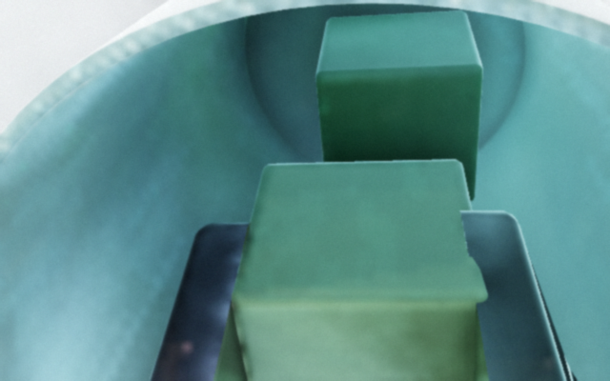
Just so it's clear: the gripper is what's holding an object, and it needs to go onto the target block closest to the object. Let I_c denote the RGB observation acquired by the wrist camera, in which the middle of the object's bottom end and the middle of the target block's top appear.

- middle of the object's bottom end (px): (364, 236)
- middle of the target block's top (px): (398, 143)
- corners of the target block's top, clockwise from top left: (313, 73), (485, 66), (475, 206), (325, 208)
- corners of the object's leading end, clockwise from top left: (262, 160), (462, 155), (453, 302), (282, 302)
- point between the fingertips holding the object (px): (361, 279)
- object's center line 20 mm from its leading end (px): (361, 347)
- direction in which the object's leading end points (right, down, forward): [0.09, -0.57, 0.82]
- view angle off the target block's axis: 30°
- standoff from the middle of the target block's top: 21 mm
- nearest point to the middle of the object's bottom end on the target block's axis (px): (401, 221)
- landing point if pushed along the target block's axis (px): (367, 156)
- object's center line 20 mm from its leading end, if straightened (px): (359, 346)
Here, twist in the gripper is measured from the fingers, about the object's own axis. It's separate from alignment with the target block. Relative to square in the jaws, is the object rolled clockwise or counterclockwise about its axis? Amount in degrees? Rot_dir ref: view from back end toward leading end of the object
0°
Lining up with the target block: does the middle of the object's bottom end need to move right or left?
right
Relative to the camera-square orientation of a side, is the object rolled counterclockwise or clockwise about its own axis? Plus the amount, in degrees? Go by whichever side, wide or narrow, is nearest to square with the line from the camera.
counterclockwise, 3°
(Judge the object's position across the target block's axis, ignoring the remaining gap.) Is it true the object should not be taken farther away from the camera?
Yes
